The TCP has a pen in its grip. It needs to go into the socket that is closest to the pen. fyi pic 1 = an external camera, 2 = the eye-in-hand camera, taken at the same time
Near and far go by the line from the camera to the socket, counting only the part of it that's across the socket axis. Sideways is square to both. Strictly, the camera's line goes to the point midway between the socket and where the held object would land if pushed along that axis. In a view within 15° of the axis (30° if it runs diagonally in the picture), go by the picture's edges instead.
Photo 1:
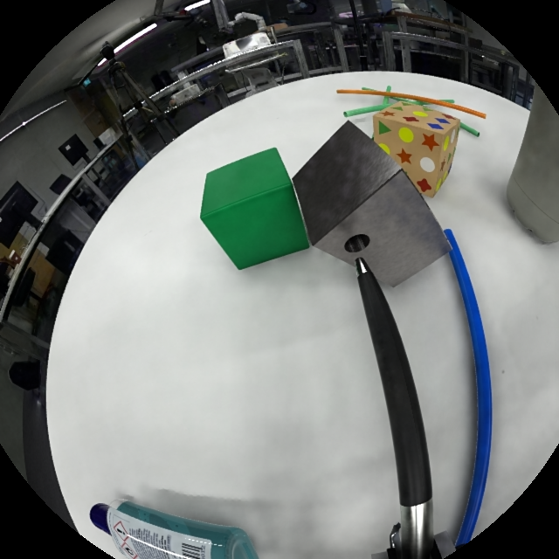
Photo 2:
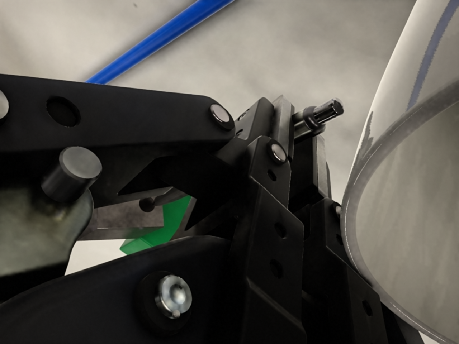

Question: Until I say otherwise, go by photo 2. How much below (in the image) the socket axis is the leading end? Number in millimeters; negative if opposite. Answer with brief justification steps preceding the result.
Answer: Leading end at [153, 203], socket at [147, 204]
Gap along the axis ≈ 6.8 mm
Pushed straight in, it lands at [149, 206]
Its miss has a component of 2.9 px toward the bottom of the picture
Scale that way ≈ 1.71 px/mm
Offset = 2.9 / 1.71 = 1.7 mm
Final answer: +1.7
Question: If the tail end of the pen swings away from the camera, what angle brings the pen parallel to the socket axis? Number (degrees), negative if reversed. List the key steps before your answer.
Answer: If it were straight, the pen would be seen about 27° from end-on
It's seen about 26° from end-on
Its tail end leans 27 - 26 = 1° nearer to the camera, so its leading end points further from the camera
Final answer: +1
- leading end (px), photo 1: [358, 259]
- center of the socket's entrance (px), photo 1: [357, 243]
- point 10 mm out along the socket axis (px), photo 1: [366, 266]
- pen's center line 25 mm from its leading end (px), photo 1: [382, 327]
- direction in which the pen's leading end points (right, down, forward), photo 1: [-0.11, -0.82, 0.56]
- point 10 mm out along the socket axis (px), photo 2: [154, 200]
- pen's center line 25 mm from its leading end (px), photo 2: [173, 193]
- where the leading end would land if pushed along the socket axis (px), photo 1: [352, 244]
